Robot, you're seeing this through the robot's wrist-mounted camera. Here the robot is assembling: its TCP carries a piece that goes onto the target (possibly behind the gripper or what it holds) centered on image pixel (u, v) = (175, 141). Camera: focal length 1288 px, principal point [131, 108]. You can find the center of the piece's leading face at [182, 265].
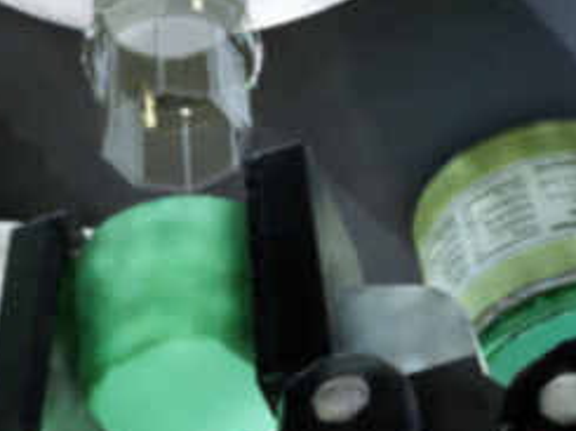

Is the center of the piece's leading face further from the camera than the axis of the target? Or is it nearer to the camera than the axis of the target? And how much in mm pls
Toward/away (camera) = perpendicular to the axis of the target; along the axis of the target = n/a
nearer, 3.6 mm
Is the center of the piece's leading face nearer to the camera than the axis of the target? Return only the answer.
yes
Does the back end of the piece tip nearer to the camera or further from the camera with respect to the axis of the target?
further
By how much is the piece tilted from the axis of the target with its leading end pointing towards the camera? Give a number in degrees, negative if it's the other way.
2.7
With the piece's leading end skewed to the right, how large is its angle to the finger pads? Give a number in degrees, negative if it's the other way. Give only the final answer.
-0.3
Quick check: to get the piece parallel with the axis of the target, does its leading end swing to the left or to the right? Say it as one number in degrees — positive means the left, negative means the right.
-2.8
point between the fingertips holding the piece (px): [187, 242]
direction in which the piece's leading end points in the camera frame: [-0.05, -0.70, 0.71]
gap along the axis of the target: 24.9 mm
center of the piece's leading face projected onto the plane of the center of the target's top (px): [176, 122]
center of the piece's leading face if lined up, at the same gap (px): [181, 284]
